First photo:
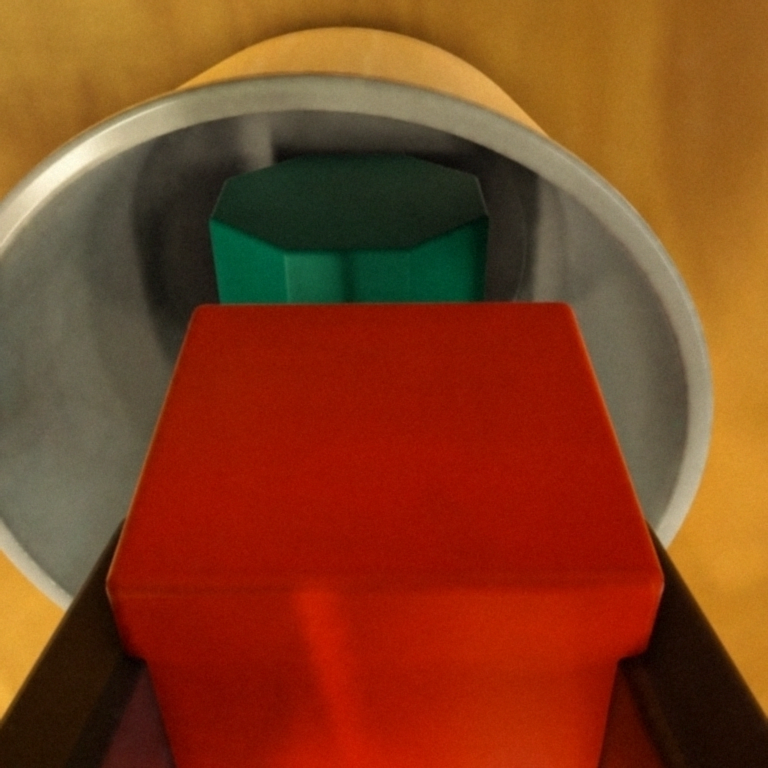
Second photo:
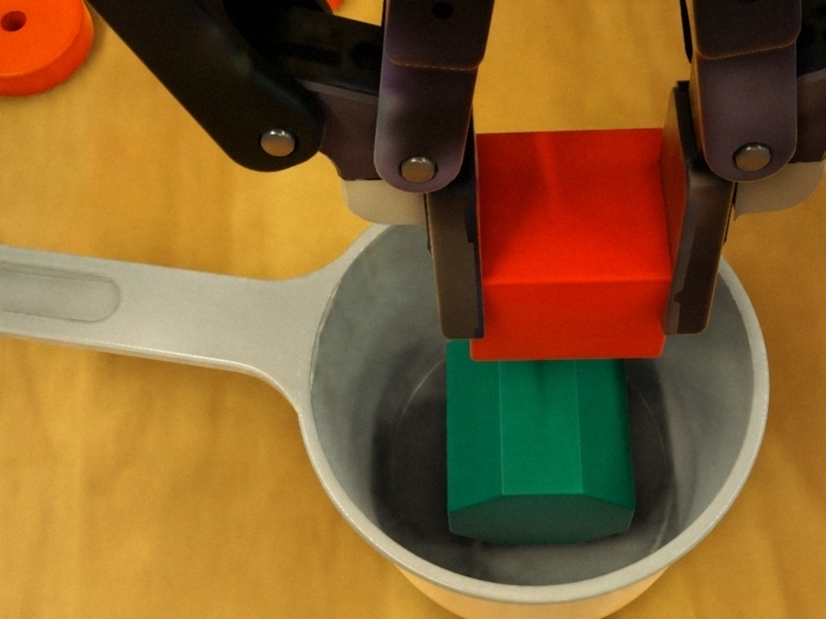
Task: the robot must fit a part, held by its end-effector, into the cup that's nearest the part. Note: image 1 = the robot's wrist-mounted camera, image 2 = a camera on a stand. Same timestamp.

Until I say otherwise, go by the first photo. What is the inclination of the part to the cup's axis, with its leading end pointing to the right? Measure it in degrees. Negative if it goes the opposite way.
-1

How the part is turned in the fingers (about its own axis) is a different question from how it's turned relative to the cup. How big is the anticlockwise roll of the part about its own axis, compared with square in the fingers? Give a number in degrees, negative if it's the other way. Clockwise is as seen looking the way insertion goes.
0

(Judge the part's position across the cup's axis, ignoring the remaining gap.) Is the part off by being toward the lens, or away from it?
Toward the lens, 12.4 mm.

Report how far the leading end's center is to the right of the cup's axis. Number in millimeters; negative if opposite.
5.7

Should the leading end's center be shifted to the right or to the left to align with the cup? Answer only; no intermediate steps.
Left
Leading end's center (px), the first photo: [383, 423]
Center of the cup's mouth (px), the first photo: [326, 470]
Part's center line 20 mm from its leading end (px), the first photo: [384, 574]
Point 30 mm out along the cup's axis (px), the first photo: [301, 699]
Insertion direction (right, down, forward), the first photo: [0.01, -0.55, 0.83]
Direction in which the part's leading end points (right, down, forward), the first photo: [0.00, -0.56, 0.83]
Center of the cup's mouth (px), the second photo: [528, 366]
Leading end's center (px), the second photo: [562, 290]
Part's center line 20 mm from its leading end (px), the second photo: [567, 238]
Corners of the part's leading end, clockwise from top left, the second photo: [469, 225], [650, 221], [662, 359], [470, 362]
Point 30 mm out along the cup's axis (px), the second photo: [527, 294]
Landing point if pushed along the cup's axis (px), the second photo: [561, 307]
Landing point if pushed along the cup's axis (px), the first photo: [384, 383]

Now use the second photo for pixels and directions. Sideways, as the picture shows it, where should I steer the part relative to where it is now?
Further left

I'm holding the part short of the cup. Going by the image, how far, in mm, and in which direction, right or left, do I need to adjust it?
6.1 mm, left

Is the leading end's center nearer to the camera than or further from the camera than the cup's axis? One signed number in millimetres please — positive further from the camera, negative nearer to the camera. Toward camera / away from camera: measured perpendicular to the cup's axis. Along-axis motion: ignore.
12.3

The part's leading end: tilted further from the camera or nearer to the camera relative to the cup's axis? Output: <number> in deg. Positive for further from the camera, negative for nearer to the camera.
0
